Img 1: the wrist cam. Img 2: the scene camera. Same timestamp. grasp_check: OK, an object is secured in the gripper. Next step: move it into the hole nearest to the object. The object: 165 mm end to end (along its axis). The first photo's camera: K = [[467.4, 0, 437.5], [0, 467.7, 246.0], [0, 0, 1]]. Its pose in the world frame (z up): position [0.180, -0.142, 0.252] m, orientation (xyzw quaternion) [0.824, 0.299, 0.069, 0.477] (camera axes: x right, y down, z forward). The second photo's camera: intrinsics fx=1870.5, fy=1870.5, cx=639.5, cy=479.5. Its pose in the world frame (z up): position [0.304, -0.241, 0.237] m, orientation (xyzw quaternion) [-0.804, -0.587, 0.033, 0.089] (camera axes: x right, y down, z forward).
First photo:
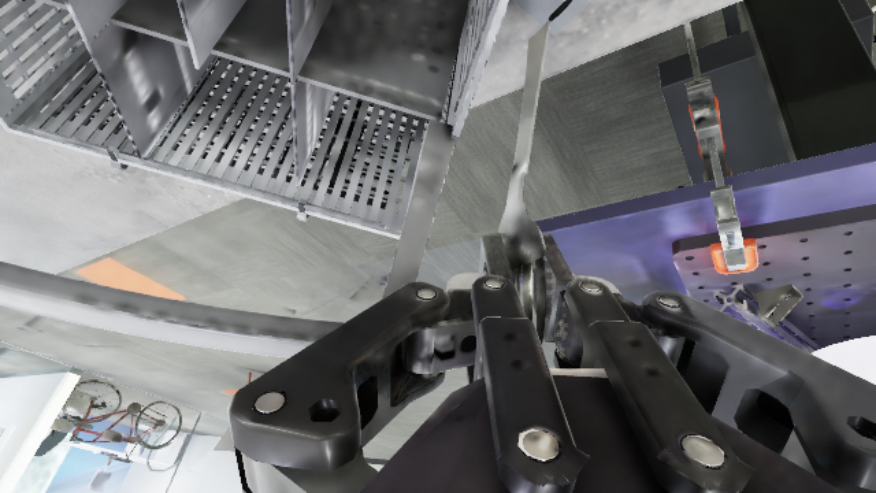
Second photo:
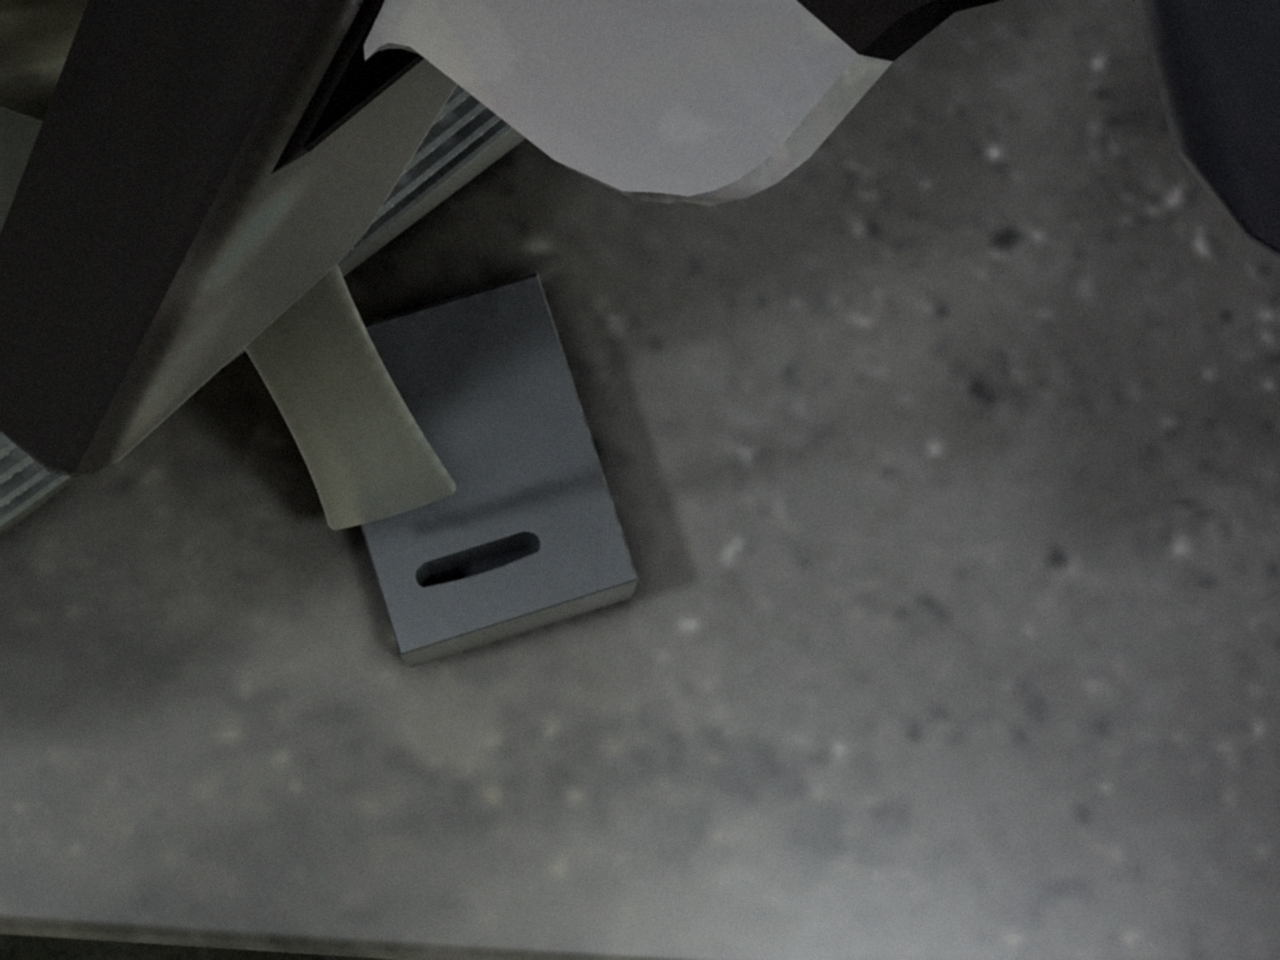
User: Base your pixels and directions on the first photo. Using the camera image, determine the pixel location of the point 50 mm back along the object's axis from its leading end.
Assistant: (533, 100)
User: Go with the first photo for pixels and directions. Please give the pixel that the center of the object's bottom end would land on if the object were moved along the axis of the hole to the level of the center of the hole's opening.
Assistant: (541, 12)
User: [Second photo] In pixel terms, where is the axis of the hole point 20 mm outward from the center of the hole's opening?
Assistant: (471, 533)
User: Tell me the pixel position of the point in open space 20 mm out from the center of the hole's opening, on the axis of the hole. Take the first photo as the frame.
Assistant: (559, 33)
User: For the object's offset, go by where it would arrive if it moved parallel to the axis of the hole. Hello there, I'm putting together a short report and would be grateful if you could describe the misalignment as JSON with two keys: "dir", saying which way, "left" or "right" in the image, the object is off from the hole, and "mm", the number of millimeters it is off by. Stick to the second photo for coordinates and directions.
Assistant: {"dir": "left", "mm": 9}
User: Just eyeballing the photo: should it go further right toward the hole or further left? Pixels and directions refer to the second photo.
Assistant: It should go further right.
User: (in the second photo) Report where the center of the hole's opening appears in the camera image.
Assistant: (478, 559)
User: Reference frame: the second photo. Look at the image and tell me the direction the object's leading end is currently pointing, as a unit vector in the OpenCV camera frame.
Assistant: [-0.05, 0.16, 0.99]
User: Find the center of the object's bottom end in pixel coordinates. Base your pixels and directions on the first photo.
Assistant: (539, 31)
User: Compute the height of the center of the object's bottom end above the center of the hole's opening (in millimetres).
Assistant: 16 mm
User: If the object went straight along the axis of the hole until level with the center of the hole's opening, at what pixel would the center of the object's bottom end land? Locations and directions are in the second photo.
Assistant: (403, 529)
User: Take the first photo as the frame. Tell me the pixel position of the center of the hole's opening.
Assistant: (560, 9)
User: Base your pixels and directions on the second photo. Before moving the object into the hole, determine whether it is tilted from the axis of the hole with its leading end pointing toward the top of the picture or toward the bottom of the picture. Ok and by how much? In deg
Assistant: up, 1°
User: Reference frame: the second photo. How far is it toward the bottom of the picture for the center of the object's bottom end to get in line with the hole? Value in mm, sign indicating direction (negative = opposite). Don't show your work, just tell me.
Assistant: 4
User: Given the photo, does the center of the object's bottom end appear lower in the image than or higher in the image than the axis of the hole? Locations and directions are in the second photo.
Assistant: higher
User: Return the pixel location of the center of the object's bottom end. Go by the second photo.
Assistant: (393, 506)
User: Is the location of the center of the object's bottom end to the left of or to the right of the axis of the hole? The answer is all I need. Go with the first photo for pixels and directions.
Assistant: left
